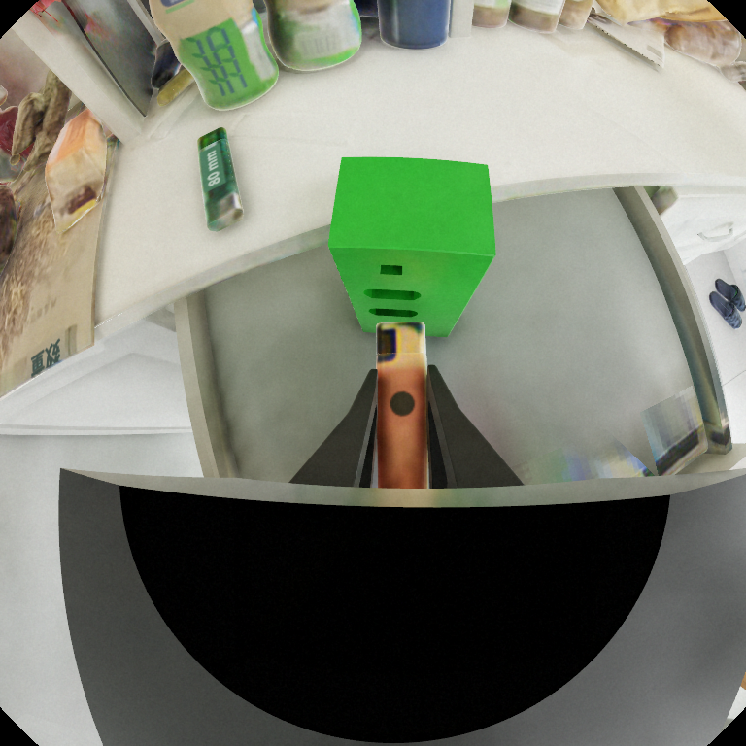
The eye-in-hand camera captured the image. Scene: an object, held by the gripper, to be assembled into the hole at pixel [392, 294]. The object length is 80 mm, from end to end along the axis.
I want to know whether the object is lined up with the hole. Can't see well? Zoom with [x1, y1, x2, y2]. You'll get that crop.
[250, 220, 530, 500]
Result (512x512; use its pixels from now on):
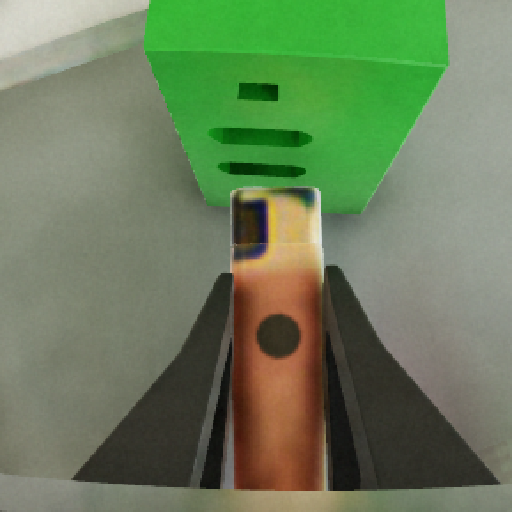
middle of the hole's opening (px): (260, 137)
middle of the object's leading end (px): (275, 190)
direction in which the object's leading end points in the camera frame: [-0.01, -0.99, 0.11]
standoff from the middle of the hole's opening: 9 mm
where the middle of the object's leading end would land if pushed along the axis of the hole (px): (277, 154)
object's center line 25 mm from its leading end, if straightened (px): (269, 288)

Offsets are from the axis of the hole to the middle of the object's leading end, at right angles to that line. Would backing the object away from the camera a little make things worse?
Yes

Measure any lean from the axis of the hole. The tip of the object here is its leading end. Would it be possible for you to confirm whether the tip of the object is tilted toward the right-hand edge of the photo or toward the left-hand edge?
It is tilted toward the left-hand edge.

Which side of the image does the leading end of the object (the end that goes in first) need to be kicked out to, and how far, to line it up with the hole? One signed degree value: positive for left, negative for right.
-5°

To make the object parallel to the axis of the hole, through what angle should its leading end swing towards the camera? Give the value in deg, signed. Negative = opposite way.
-1

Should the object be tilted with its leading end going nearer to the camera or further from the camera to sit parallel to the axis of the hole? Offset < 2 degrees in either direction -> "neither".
neither
